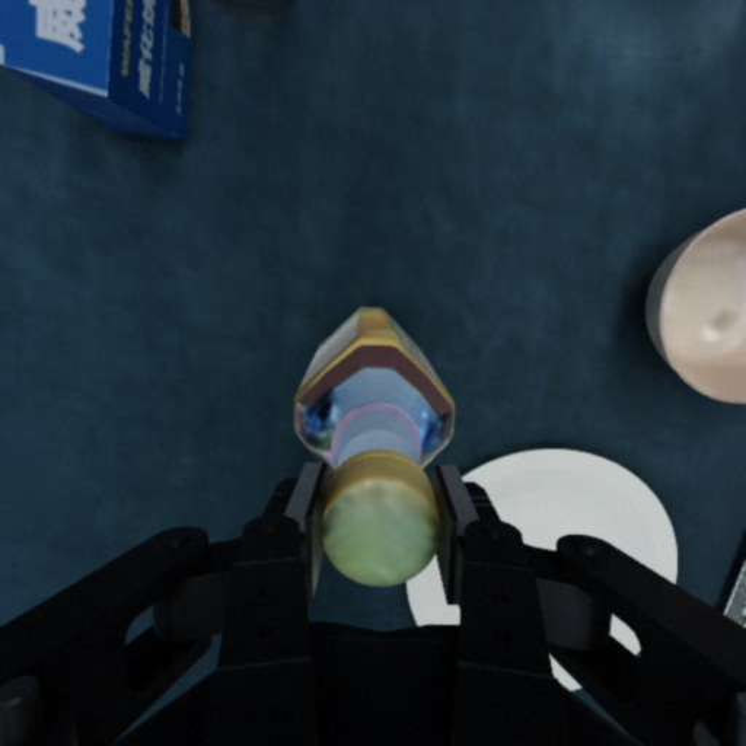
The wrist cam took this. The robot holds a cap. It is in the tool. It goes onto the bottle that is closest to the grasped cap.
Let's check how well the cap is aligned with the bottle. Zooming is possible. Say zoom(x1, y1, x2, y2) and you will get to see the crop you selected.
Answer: zoom(330, 400, 500, 570)
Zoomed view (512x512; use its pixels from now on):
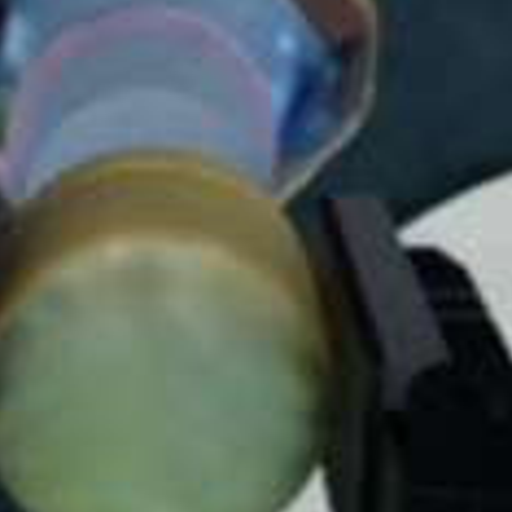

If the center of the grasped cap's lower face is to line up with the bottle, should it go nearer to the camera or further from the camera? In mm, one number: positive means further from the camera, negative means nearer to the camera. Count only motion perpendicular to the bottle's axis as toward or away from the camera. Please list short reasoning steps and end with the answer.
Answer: Leading end at [150, 299], bottle at [145, 203]
Gap along the axis ≈ 19.2 mm
Pushed straight on, it lands at [147, 221]
Its miss has a component of 18.0 px further from the camera
Scale that way ≈ 8.43 px/mm
Offset = 18.0 / 8.43 = 2.1 mm
=> -2.1

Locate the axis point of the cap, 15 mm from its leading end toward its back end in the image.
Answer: [152, 371]

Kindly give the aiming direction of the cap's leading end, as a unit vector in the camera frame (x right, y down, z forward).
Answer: [0.00, -0.19, 0.98]

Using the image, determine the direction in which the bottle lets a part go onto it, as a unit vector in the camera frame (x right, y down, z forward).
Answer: [-0.01, -0.21, 0.98]

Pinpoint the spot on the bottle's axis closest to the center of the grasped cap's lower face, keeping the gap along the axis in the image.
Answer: [149, 279]
